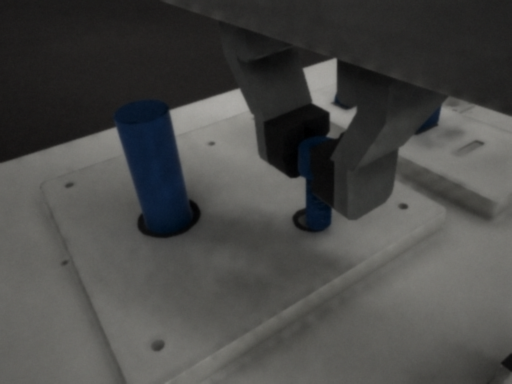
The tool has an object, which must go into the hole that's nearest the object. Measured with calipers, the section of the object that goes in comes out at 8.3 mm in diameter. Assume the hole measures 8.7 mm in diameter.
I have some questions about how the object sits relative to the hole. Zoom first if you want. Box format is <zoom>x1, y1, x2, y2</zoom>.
<zoom>280, 150, 380, 250</zoom>
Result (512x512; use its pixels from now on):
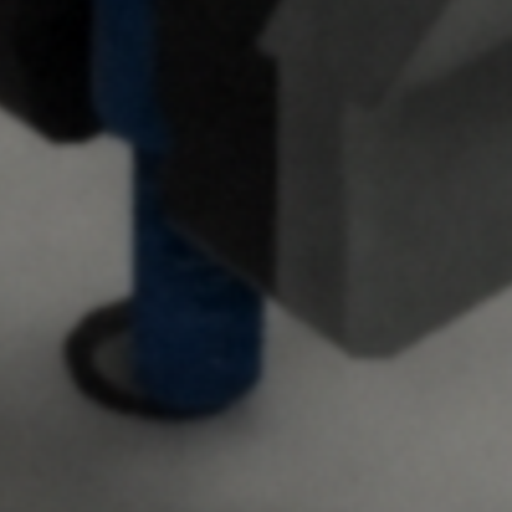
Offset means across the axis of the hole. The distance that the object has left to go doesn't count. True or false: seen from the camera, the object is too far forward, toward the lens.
True
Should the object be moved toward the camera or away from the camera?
away from the camera
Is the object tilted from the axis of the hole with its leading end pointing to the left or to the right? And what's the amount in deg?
0.1° right
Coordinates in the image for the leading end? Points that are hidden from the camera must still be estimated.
(196,370)
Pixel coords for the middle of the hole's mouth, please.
(161,355)
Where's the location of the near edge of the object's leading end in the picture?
(196,413)
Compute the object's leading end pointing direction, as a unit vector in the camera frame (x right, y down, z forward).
[0.07, 0.81, 0.58]
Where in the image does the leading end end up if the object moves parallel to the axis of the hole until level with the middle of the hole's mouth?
(196,382)
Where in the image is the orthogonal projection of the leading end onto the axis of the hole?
(161,343)
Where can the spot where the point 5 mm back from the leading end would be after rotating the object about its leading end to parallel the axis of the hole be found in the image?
(198,309)
